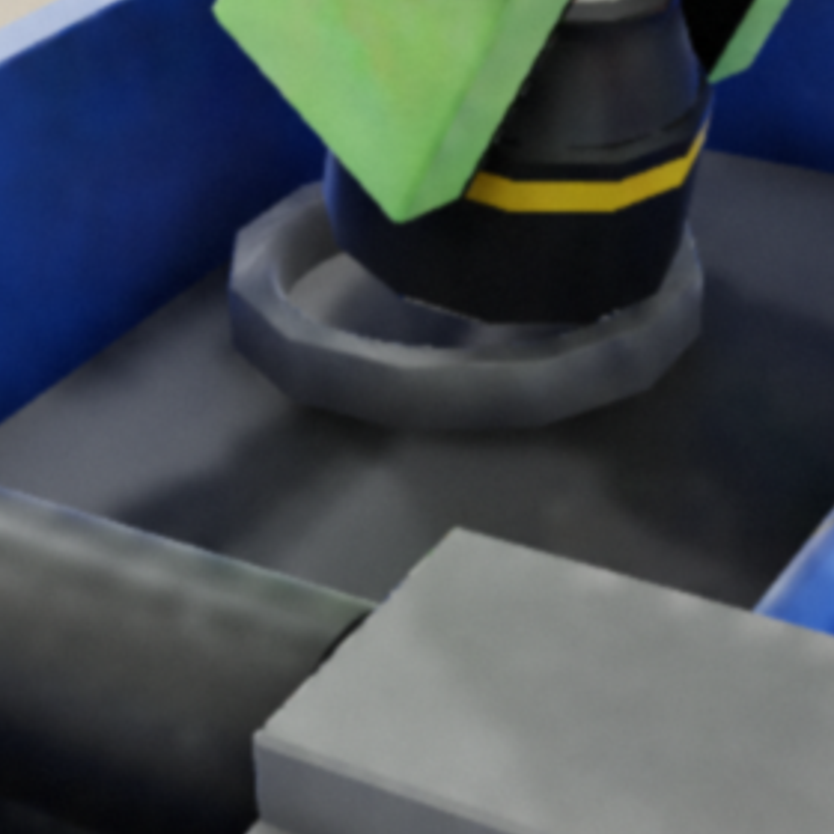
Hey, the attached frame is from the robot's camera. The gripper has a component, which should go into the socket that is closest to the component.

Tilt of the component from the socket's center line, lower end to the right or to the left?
Left
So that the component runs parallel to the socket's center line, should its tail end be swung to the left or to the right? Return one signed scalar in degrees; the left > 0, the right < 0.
+9
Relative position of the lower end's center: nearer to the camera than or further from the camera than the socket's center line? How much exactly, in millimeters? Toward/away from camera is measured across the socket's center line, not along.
Nearer, 3.1 mm
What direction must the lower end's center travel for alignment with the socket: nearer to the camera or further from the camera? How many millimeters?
Further, 3.1 mm
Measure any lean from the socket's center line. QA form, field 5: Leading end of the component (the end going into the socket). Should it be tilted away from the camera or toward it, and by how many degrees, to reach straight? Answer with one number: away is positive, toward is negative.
-8°
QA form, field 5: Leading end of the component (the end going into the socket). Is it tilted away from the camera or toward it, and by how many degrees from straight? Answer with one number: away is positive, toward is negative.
8°
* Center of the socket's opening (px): (463,250)
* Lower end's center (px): (500,226)
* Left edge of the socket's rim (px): (270,254)
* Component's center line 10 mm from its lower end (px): (518,120)
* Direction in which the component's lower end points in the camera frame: [-0.13, 0.84, 0.53]
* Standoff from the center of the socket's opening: 3.7 mm
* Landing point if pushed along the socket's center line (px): (500,267)
